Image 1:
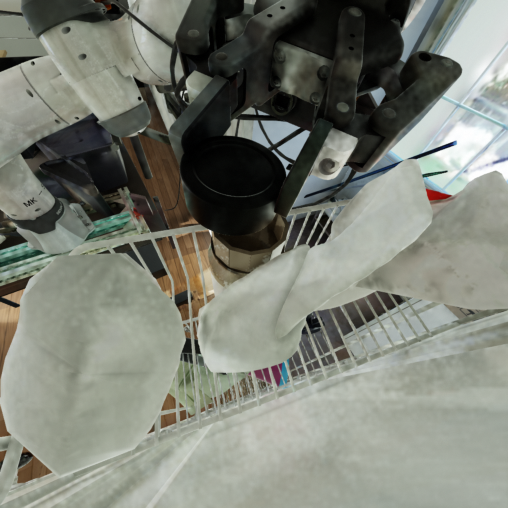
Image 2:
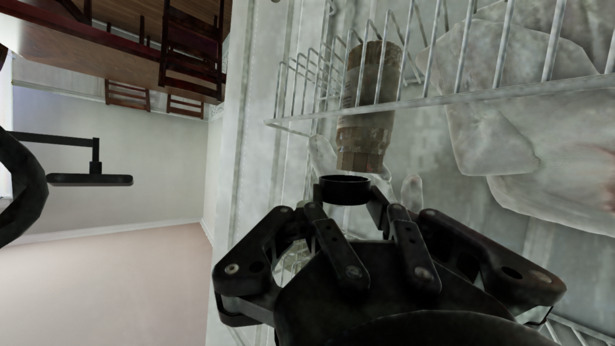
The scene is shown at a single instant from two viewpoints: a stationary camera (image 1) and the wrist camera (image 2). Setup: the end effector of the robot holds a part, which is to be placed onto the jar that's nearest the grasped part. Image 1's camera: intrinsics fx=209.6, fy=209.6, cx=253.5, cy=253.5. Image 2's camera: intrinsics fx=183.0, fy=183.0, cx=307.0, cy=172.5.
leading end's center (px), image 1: (232, 198)
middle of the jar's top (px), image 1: (250, 222)
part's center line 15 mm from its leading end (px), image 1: (235, 174)
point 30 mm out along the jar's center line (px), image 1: (257, 169)
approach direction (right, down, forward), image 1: [-0.10, 0.56, 0.82]
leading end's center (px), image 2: (344, 177)
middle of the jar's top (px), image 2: (357, 171)
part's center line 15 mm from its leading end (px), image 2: (343, 194)
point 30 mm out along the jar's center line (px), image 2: (353, 204)
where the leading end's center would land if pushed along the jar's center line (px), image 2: (345, 170)
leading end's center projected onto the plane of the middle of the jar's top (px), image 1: (232, 208)
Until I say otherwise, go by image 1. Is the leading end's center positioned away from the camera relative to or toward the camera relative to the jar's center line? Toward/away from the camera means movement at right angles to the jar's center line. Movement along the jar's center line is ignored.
away
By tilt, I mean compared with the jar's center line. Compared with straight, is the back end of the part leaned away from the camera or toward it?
Toward the camera
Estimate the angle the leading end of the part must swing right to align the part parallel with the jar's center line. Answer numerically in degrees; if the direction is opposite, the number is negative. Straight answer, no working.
4
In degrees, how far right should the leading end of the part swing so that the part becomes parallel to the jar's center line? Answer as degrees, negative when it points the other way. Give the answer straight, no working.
4
